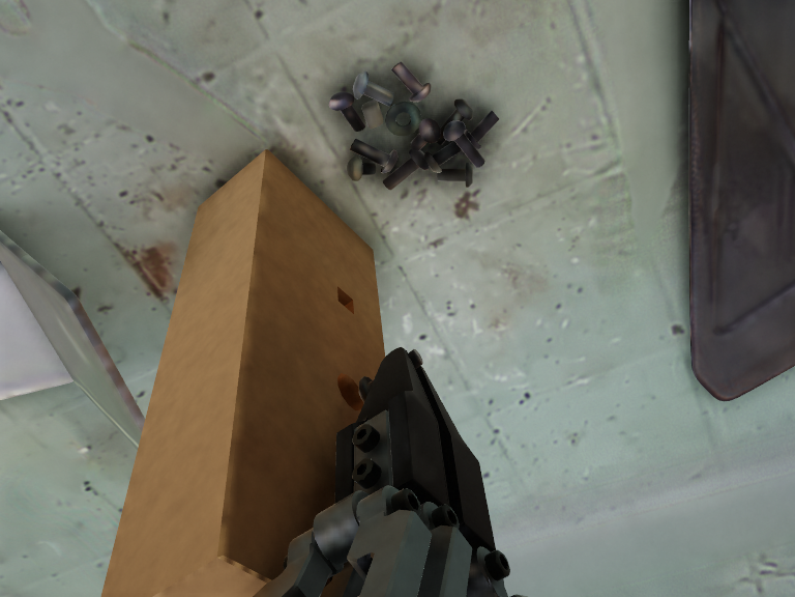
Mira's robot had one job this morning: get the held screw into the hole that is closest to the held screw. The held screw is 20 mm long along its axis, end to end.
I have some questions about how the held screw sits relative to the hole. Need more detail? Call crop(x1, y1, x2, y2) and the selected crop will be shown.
crop(330, 330, 470, 470)
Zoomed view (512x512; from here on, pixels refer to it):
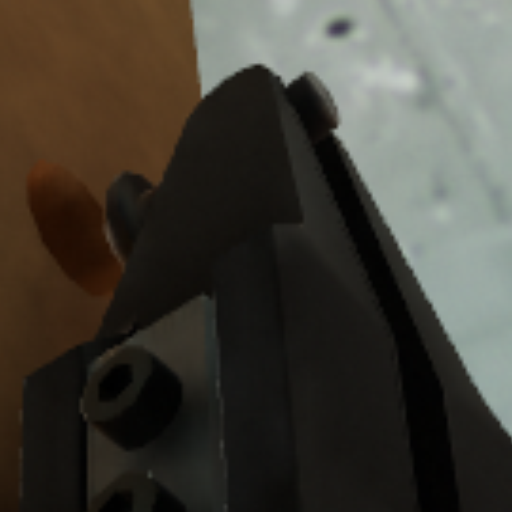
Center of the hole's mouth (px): (75, 228)
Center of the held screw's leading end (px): (127, 243)
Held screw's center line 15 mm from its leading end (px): (283, 144)
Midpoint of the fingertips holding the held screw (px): (261, 93)
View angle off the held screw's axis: 64°
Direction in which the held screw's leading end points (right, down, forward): [-0.78, 0.53, 0.33]
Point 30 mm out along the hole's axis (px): (381, 28)
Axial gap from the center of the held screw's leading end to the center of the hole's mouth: 5.1 mm
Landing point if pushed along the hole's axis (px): (77, 276)

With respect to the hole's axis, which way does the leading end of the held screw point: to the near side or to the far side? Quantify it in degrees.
0°

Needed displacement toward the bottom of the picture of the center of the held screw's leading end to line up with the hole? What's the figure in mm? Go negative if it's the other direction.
-3.1

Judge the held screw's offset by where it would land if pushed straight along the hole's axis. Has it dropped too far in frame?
Yes

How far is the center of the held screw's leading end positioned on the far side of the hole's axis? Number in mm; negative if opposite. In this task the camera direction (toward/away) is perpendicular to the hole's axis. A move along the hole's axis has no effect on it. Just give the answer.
-4.2
